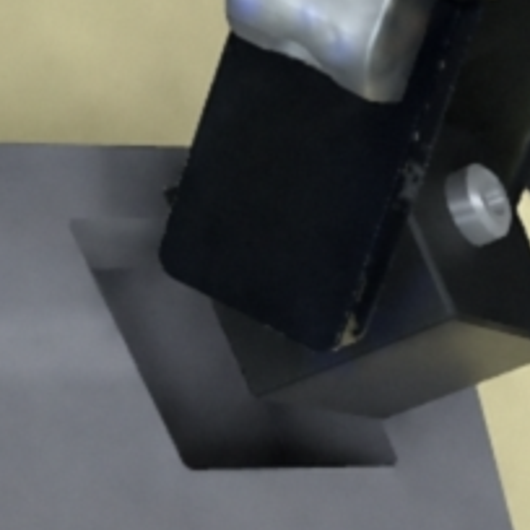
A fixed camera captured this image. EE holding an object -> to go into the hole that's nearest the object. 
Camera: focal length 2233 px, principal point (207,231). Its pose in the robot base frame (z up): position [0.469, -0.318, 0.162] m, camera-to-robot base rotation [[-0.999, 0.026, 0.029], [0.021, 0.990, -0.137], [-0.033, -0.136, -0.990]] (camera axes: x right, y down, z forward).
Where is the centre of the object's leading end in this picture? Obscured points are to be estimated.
(274,309)
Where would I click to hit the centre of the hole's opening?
(238,346)
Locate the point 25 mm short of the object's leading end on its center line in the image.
(472,225)
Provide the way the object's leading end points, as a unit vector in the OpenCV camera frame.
[-0.79, 0.36, 0.51]
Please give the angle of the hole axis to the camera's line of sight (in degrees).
42 degrees
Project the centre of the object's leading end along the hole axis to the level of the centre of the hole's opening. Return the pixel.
(238,328)
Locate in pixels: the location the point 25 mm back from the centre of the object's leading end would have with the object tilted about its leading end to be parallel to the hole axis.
(429,230)
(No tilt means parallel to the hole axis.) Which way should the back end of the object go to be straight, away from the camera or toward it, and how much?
Toward the camera, 17 degrees.
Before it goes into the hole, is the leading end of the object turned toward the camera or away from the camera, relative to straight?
toward
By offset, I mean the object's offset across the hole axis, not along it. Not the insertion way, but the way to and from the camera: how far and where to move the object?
1.2 mm closer to the camera
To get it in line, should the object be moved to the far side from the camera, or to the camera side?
To the camera side, 1.2 mm.
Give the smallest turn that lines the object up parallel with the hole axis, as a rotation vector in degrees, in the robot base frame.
[-5, 17, 1]
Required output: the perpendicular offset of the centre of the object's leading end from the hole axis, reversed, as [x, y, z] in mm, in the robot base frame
[0.0, 2.1, 0.6]
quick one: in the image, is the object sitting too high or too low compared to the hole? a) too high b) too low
a
